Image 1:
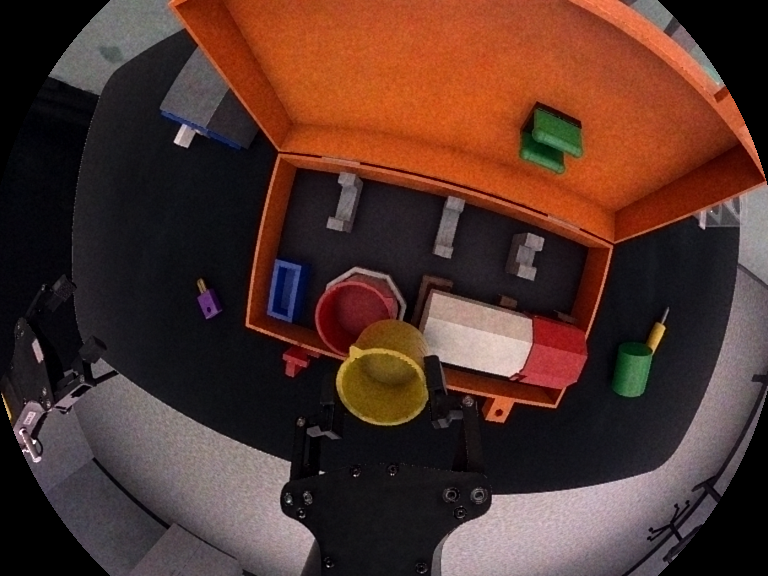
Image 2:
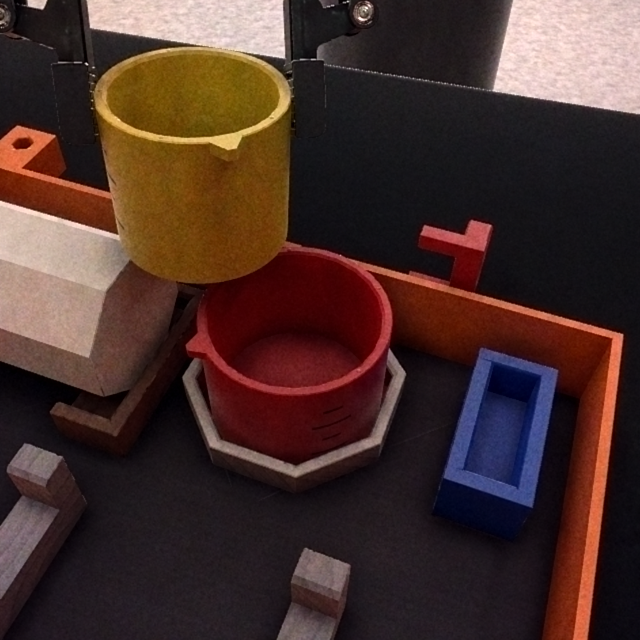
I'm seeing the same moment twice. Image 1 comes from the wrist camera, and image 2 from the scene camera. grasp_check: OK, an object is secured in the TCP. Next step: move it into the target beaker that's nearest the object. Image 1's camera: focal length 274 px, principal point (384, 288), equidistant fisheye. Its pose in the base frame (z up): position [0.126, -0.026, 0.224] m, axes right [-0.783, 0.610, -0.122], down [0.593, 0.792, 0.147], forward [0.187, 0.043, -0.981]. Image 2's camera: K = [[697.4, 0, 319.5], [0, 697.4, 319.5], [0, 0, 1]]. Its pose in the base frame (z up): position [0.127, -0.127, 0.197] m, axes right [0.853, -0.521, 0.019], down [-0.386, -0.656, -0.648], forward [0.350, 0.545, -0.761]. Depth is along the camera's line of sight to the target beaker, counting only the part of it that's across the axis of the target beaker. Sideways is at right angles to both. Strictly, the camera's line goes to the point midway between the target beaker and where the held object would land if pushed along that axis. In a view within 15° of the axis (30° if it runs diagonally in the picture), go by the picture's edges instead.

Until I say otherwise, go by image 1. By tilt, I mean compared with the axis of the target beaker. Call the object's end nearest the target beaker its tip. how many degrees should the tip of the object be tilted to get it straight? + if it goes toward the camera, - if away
-4°

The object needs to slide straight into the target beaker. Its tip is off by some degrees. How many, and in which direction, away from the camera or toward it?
4 degrees, toward the camera.

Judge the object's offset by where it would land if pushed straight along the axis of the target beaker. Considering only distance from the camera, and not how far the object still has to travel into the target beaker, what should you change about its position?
Move it closer to the camera

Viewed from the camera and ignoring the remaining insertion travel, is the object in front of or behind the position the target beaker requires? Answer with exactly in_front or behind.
behind

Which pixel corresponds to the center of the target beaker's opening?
(352, 321)

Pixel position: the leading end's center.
(392, 353)

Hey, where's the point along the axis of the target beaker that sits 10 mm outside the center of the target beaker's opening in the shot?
(349, 325)

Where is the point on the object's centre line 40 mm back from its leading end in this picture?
(382, 387)

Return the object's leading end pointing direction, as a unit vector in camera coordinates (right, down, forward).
[0.15, -0.22, 0.96]

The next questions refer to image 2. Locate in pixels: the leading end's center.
(204, 228)

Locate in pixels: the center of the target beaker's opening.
(295, 313)

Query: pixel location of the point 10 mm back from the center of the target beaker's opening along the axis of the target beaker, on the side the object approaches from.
(294, 290)

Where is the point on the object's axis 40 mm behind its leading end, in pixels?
(194, 101)

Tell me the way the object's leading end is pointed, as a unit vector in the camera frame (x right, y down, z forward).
[-0.06, 0.70, 0.72]

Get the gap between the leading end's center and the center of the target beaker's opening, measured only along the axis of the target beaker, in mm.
13.7 mm

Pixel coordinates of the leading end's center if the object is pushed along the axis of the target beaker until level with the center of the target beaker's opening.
(209, 261)

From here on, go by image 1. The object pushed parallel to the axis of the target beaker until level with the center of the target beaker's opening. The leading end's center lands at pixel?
(393, 346)

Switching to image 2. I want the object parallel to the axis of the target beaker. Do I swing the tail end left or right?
Left

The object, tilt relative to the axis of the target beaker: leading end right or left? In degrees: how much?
Left, 3°

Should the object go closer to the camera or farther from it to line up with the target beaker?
Closer

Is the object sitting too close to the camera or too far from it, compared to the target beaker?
Too far
